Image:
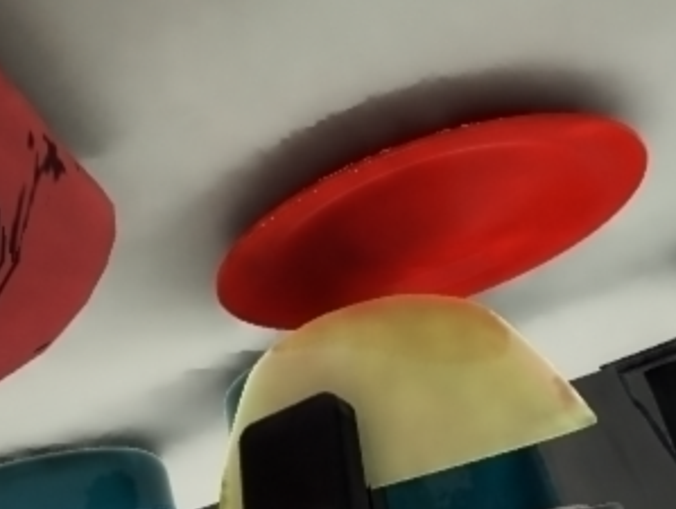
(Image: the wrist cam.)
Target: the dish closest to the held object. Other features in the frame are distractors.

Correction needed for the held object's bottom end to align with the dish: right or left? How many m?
0.019 m right
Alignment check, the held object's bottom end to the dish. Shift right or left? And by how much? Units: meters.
0.019 m right
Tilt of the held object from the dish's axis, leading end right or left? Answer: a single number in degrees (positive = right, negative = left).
+1
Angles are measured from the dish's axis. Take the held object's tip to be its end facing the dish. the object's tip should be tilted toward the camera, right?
no
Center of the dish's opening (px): x=424, y=246
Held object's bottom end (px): x=359, y=315
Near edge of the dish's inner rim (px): x=410, y=163
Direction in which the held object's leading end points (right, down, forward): [-0.26, -0.94, 0.22]
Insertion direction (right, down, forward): [-0.26, -0.91, 0.32]
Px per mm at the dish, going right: 4.4
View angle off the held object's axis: 80°
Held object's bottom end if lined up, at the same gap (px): x=440, y=291
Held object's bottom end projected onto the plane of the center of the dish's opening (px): x=345, y=270
